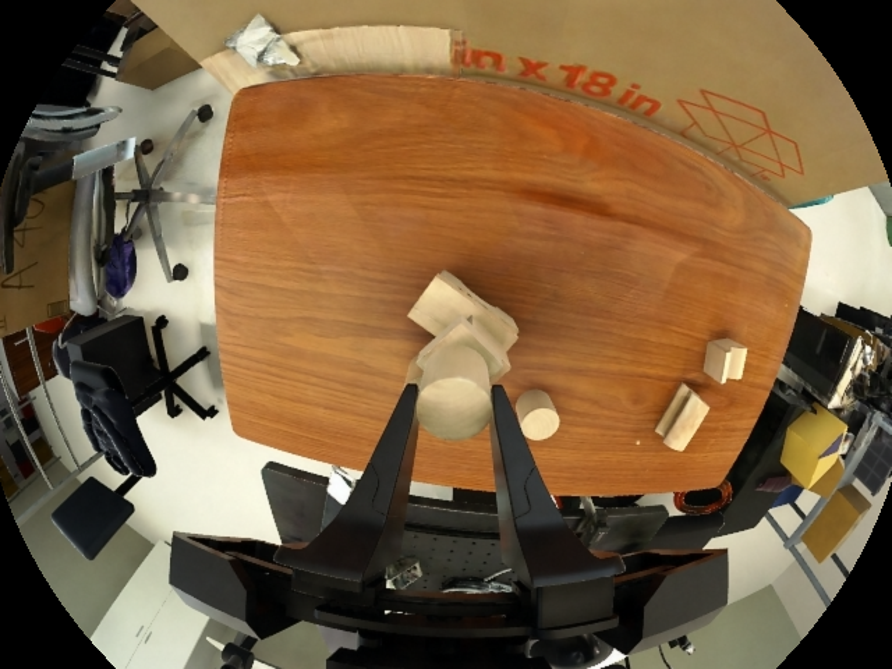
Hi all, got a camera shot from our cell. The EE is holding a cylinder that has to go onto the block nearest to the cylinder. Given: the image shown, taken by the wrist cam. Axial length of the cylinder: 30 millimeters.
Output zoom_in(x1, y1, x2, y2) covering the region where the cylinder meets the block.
zoom_in(360, 300, 520, 460)
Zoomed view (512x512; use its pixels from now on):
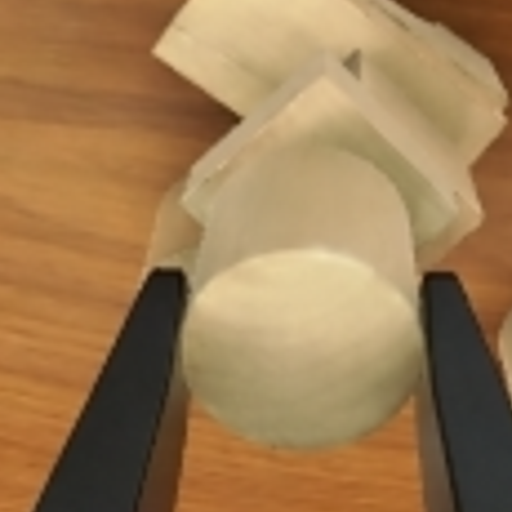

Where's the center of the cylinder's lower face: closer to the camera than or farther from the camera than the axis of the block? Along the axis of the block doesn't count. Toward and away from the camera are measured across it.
farther

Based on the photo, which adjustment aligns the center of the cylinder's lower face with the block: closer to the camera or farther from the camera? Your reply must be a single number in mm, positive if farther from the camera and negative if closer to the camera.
-2.9

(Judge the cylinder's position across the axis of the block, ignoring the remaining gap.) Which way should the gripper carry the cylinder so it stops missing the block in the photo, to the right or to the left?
It should carry it to the right.

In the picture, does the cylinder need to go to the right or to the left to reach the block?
It needs to go to the right.

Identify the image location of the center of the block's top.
(319, 211)

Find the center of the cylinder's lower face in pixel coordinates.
(308, 236)

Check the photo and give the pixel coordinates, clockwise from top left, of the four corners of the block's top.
(176, 204), (324, 72), (463, 217), (315, 335)

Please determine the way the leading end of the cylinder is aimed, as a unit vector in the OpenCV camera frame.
[0.05, -0.36, 0.93]

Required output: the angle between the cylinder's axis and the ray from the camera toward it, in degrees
28.1°

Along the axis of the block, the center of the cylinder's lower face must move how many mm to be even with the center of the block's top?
2.4 mm

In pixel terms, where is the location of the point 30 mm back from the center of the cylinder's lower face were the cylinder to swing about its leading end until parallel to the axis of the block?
(302, 346)

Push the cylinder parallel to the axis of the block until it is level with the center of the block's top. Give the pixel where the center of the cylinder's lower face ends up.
(308, 229)

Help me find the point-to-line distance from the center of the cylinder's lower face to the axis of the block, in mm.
3.3 mm
